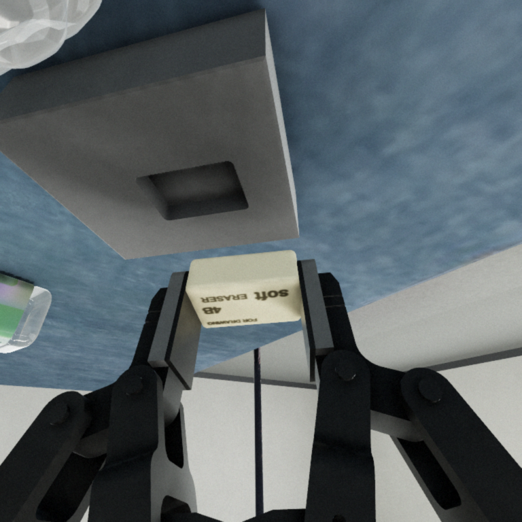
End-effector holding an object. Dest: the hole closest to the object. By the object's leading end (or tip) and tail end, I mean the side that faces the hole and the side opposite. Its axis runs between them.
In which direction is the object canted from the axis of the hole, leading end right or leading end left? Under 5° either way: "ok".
ok

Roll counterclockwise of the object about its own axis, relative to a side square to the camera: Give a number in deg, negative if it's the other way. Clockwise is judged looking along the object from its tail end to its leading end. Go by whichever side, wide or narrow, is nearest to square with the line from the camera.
10
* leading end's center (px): (247, 275)

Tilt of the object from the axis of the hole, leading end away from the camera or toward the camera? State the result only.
away

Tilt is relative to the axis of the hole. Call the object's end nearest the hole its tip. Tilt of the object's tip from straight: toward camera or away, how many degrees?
Away, 13°
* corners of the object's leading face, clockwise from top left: (190, 257), (294, 247), (297, 290), (207, 298)
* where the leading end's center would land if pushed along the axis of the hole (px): (249, 214)
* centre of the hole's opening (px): (194, 194)
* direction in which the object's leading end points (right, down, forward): [-0.01, -0.71, 0.70]
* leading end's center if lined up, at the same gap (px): (184, 258)
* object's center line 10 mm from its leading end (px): (246, 294)

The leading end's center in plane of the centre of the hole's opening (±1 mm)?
no

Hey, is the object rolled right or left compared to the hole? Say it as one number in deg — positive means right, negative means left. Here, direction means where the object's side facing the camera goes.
5

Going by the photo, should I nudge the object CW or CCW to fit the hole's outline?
Nudge it 5° CCW.

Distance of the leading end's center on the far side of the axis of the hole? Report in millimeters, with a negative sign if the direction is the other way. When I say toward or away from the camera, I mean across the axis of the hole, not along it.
8.7

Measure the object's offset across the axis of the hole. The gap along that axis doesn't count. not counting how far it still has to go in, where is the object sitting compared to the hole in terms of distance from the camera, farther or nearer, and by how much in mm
farther, 8.7 mm
